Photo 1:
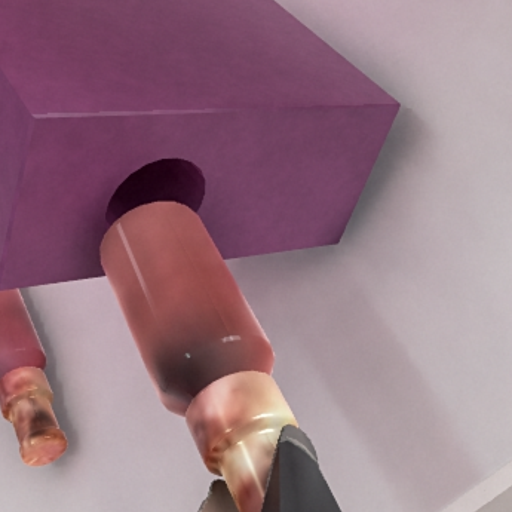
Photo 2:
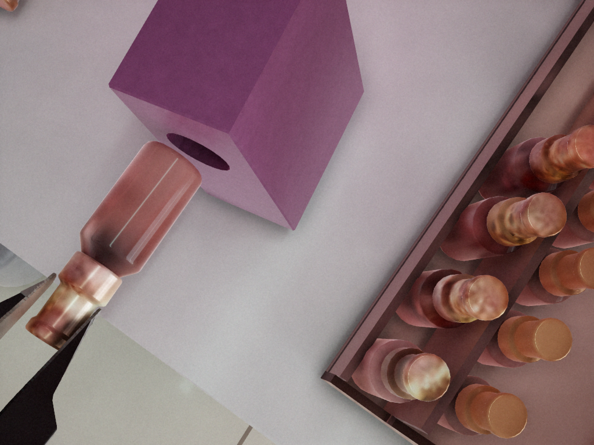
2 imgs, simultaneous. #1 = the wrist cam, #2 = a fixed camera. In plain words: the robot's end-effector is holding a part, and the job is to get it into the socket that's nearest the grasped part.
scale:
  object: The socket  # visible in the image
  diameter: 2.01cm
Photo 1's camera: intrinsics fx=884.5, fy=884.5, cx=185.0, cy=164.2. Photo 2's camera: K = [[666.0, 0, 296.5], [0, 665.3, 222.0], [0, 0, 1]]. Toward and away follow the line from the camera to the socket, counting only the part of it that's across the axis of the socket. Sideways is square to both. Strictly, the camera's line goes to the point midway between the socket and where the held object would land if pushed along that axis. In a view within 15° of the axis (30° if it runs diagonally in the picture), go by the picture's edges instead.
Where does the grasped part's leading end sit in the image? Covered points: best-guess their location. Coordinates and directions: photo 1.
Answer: [148, 235]

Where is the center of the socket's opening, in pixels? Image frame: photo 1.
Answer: [156, 203]

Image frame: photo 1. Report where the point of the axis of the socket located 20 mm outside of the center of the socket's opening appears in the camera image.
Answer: [210, 275]

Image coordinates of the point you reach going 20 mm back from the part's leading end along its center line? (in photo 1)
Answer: [189, 321]

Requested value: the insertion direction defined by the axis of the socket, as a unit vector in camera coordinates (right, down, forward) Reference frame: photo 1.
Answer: [-0.47, -0.57, 0.68]

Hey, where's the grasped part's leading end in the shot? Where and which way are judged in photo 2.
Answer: [176, 159]

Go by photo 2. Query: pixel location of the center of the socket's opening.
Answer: [198, 152]

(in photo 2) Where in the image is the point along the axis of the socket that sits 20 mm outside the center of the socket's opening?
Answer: [164, 214]

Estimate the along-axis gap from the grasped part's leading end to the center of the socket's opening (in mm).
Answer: 5.1

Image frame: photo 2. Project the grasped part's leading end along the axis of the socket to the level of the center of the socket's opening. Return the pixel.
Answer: [185, 143]

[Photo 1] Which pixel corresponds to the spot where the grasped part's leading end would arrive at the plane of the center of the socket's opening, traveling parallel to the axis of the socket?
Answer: [135, 218]

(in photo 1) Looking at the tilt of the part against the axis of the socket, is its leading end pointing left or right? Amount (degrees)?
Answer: 7° right

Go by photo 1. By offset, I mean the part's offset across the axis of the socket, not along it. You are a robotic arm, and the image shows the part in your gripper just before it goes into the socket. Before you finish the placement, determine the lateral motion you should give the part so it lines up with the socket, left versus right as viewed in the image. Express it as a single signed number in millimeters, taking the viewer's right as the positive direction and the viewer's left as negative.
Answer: +4.6 mm

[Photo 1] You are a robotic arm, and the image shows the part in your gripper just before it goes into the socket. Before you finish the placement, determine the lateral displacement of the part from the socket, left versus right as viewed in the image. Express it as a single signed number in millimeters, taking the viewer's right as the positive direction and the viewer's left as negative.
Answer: -4.6 mm
